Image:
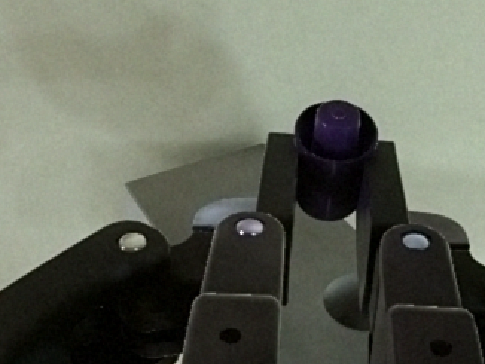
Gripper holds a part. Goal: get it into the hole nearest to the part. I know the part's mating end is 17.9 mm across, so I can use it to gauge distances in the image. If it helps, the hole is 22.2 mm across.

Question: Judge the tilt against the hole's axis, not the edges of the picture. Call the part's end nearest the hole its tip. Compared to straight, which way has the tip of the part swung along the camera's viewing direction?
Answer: Away from the camera
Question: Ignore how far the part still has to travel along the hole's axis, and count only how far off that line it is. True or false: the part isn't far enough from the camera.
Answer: False
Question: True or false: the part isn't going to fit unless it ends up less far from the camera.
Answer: True
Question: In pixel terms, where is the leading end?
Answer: (327, 195)
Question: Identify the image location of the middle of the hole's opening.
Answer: (363, 301)
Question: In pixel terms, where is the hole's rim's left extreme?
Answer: (323, 295)
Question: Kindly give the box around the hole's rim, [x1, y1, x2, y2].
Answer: [323, 273, 403, 331]
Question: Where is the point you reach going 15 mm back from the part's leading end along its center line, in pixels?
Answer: (333, 156)
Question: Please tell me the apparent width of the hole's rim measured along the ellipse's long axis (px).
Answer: 81
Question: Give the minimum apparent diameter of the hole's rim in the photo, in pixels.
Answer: 57
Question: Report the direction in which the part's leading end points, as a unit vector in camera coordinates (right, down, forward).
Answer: [-0.13, 0.55, 0.83]
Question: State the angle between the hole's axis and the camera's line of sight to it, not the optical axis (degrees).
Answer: 45
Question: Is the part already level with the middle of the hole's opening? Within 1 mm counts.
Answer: No
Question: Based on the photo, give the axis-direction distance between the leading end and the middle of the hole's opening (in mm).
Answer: 31.1
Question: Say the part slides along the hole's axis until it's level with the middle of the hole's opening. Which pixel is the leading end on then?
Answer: (317, 285)
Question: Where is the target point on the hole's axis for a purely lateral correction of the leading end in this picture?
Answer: (379, 211)
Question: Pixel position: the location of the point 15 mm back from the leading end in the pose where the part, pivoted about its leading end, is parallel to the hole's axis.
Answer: (333, 143)
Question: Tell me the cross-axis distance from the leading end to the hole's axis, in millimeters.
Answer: 13.6
